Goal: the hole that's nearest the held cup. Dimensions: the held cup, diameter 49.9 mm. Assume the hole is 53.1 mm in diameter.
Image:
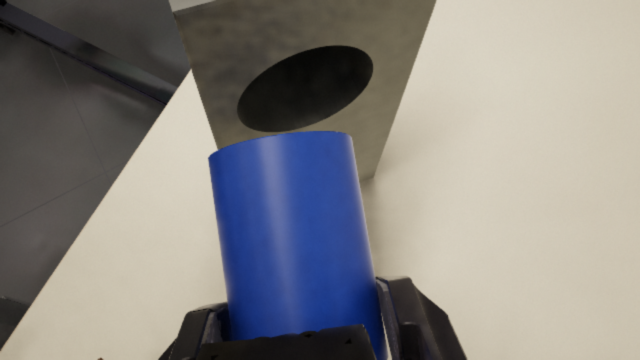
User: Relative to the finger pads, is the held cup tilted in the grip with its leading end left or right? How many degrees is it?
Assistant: 0.3° right
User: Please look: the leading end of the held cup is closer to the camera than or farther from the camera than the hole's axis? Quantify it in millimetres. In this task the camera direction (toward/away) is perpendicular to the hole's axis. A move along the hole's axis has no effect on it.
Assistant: 5 mm closer
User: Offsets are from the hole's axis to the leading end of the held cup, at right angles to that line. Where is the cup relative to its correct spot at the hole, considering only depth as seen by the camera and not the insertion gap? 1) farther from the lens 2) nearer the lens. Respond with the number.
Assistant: 2
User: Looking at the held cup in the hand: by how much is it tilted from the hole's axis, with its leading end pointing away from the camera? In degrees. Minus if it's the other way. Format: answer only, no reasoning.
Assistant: -12.8
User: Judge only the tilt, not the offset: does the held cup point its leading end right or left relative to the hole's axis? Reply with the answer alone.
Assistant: right
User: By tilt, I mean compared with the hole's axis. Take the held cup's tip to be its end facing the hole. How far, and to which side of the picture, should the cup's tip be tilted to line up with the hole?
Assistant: 12.6° to the left
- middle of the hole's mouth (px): [306, 93]
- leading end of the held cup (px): [280, 149]
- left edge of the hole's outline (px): [239, 119]
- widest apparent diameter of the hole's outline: 145 px
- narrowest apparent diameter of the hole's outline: 71 px
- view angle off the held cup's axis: 79.3°
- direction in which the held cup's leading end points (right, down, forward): [-0.16, -0.98, 0.12]
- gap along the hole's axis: 20 mm
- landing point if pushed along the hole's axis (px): [263, 103]
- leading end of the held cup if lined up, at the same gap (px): [325, 138]
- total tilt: 17.8°
